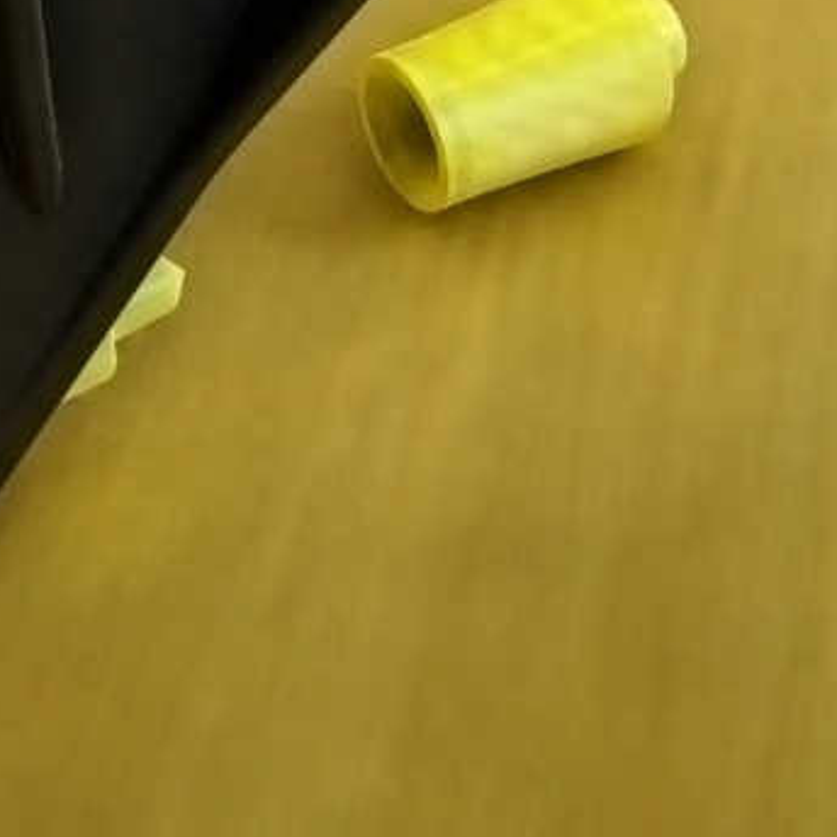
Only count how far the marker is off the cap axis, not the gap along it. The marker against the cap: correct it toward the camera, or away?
away
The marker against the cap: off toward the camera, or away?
toward the camera
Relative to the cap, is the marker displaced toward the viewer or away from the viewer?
Toward the viewer
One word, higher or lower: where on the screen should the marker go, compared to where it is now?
higher
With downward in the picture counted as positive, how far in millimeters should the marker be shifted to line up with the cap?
-3.8 mm
